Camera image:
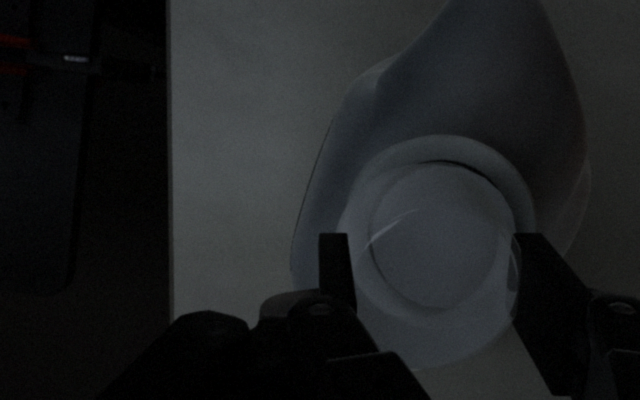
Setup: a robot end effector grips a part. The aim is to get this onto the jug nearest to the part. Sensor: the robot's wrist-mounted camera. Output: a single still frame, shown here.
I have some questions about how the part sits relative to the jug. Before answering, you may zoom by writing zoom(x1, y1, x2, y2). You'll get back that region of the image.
zoom(250, 60, 590, 400)
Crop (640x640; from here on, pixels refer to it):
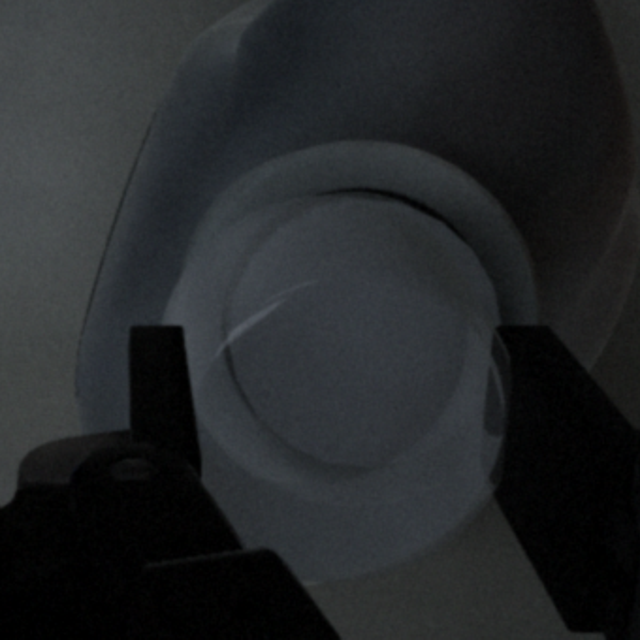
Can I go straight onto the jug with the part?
Not yet. Tilt the part's rear end 6° left and 16° toward the top of the picture, pivoting on its leading end. Shift the part 7.4 mm right and 1.2 mm toward the top of the picture. Then push it straight on.
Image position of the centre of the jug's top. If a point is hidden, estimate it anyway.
(364, 334)
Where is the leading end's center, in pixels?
(316, 348)
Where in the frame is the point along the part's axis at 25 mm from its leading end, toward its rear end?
(345, 429)
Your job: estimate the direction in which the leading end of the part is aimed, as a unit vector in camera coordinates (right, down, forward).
[-0.02, -0.34, 0.94]
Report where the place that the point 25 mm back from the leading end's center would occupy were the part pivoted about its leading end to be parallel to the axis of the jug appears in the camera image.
(325, 375)
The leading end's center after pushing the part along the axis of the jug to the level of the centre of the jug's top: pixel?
(313, 341)
